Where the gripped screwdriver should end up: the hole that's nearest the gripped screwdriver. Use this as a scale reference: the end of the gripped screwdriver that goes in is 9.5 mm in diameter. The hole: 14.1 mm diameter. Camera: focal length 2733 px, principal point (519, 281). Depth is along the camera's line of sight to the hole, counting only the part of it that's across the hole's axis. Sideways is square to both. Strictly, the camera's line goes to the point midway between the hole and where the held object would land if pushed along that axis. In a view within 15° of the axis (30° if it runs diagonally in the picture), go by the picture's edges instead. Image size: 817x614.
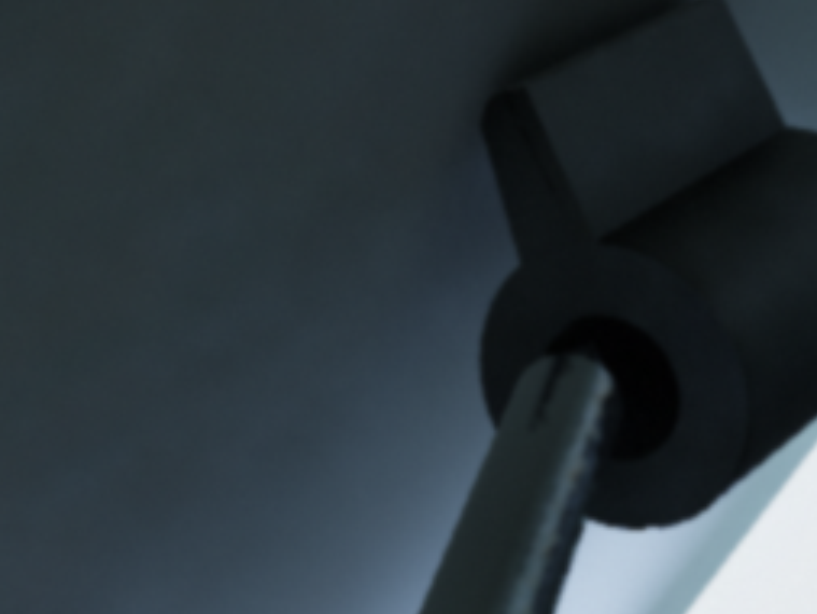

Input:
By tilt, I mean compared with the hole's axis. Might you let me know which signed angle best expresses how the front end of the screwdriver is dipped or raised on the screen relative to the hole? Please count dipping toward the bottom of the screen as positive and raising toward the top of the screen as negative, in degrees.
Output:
-15.3°
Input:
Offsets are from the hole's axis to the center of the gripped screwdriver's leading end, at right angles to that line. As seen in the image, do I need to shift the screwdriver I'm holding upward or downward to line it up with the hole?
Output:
downward
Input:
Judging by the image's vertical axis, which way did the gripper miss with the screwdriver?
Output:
Up
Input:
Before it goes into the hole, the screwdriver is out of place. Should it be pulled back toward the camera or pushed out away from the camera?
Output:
Pushed out
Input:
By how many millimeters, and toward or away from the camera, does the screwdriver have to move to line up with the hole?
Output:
2.9 mm away from the camera.
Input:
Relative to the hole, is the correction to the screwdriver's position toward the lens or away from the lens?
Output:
Away from the lens
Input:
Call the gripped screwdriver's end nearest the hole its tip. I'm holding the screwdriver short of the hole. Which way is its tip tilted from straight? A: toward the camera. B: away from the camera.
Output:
B
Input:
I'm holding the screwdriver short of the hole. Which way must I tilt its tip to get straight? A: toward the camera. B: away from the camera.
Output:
A
